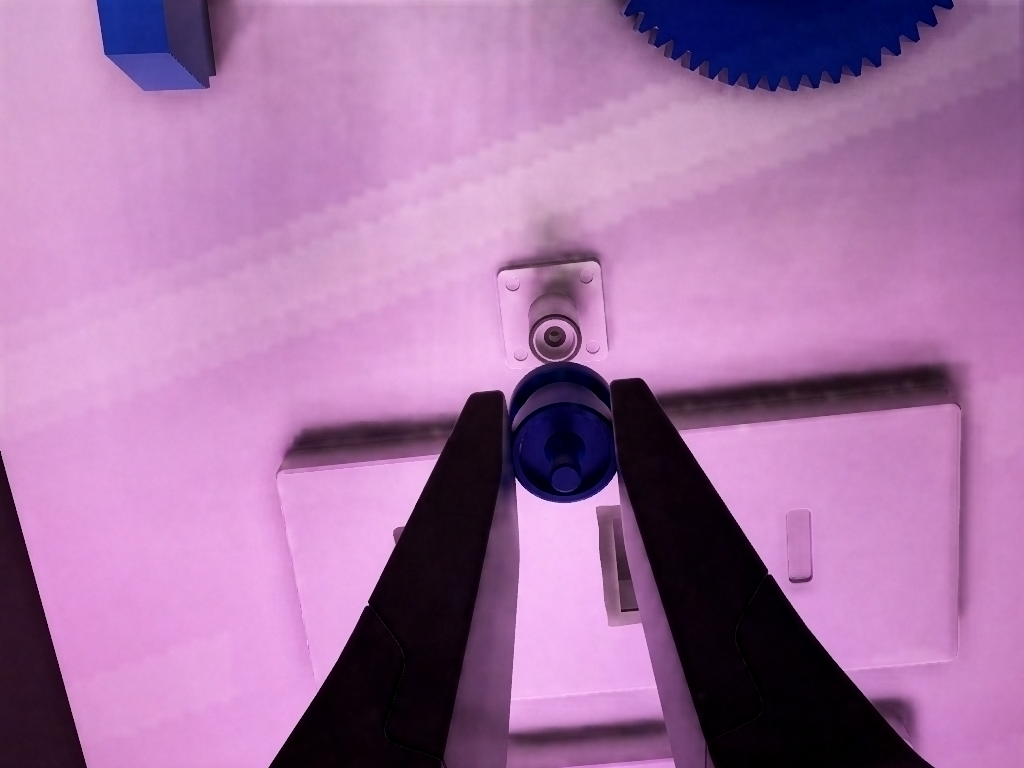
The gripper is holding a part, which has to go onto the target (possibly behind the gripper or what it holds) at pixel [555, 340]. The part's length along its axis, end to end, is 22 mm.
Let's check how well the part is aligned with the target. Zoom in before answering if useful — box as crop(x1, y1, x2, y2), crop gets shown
crop(450, 300, 690, 540)
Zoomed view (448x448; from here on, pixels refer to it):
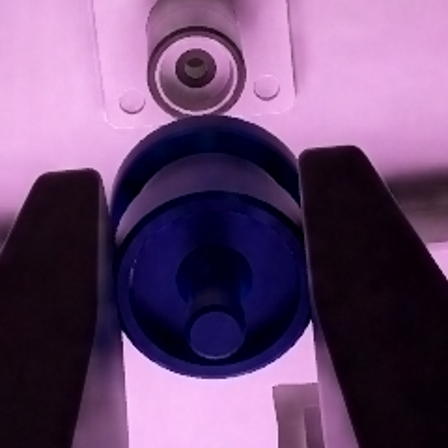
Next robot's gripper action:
Shift the part 2.1 mm to the near side. Then guide it straight on.
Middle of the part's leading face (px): [210, 206]
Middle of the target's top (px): [196, 76]
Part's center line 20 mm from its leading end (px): [216, 319]
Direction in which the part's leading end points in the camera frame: [0.02, -0.34, 0.94]
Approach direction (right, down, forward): [0.01, -0.32, 0.95]
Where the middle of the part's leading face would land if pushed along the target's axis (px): [201, 99]
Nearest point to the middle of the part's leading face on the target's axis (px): [205, 179]
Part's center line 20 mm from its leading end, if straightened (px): [219, 313]
